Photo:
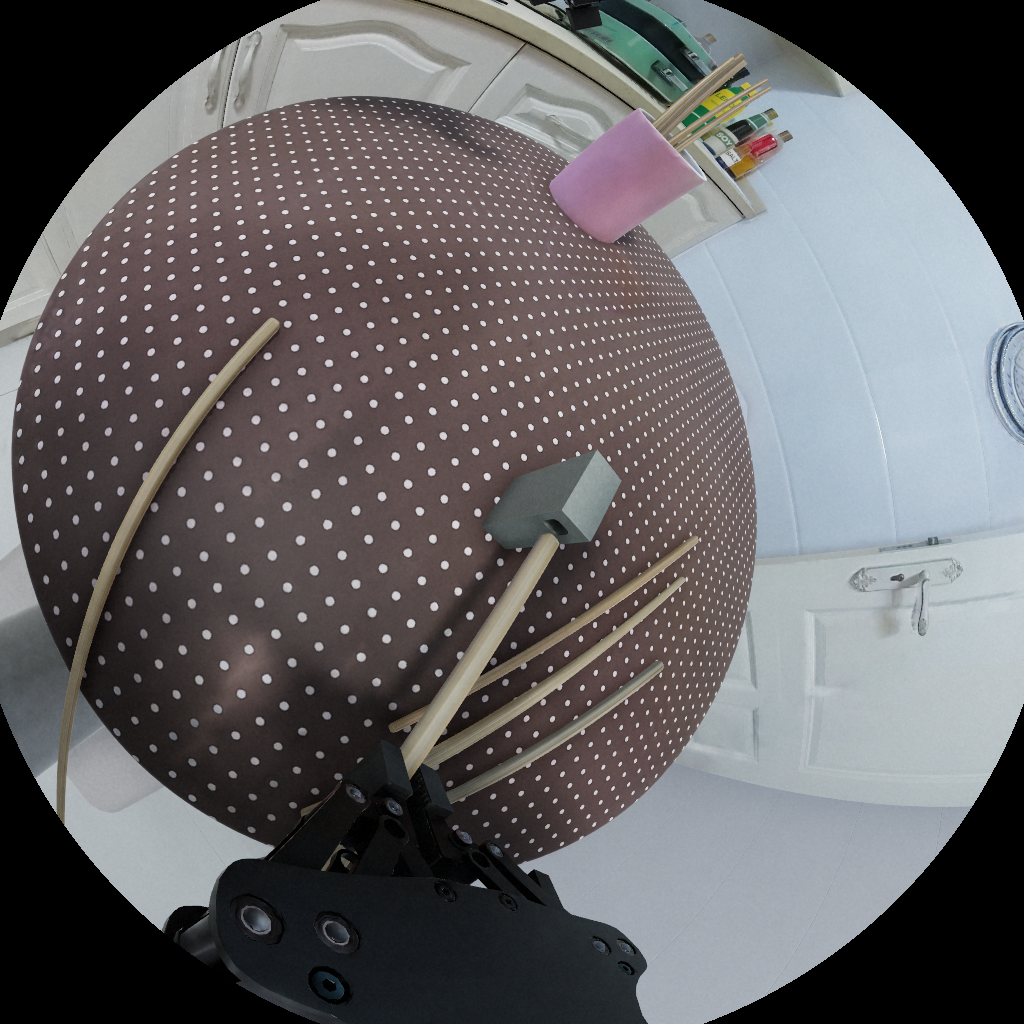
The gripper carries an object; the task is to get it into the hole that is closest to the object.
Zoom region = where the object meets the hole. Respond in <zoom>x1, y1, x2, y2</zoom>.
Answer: <zoom>490, 480, 610, 600</zoom>
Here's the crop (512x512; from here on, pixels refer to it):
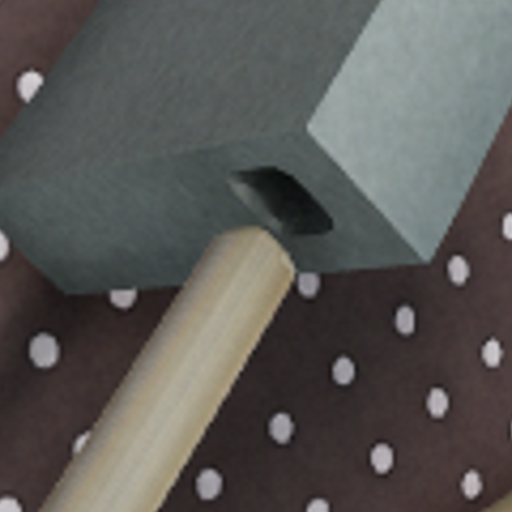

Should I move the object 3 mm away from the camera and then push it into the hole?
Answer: No. That move goes the wrong way. Swing the object's rear end 7° away from the camera, pivoting on its leading end. Shift the object 3 mm towards the camera. Then slide it straight in.
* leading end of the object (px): (261, 246)
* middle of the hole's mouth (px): (280, 202)
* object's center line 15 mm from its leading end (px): (179, 381)
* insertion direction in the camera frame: [0.50, -0.73, 0.46]
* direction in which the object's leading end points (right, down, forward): [0.49, -0.67, 0.56]
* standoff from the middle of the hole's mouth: 3 mm
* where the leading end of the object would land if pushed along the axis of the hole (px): (276, 221)
